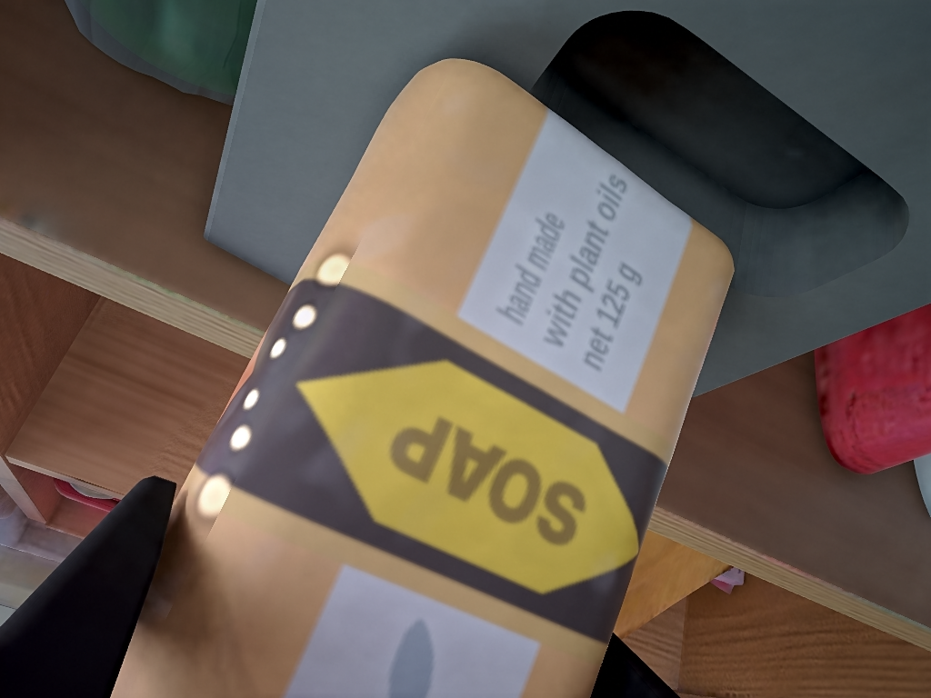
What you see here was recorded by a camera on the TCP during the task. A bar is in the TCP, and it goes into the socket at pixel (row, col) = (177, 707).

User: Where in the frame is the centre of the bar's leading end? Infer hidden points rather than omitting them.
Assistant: (569, 179)

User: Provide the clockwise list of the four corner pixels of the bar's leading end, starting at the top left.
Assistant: (463, 31), (753, 250), (640, 278), (394, 112)

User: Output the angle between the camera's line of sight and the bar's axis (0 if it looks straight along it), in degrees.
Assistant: 60

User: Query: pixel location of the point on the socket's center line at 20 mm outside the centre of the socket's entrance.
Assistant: (686, 283)

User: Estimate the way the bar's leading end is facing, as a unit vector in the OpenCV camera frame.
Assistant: [0.39, -0.88, 0.25]

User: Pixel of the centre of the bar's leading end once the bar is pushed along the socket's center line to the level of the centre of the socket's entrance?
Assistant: (579, 149)

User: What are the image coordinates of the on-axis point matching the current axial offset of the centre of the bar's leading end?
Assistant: (700, 209)

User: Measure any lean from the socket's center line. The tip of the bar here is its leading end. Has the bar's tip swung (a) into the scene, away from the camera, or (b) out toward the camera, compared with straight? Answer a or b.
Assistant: b

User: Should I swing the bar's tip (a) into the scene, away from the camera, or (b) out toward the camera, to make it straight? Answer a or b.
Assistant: a

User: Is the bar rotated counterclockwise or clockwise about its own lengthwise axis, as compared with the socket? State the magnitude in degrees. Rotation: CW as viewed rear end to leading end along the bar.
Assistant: 6 degrees clockwise

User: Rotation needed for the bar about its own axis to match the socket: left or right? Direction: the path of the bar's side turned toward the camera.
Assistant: Left

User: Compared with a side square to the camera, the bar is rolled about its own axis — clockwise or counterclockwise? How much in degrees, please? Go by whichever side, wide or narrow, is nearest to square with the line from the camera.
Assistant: 23 degrees clockwise

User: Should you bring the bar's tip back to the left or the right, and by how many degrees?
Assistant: The left, 6°

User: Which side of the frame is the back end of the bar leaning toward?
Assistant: Left

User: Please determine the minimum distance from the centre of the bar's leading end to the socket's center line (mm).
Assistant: 19.0
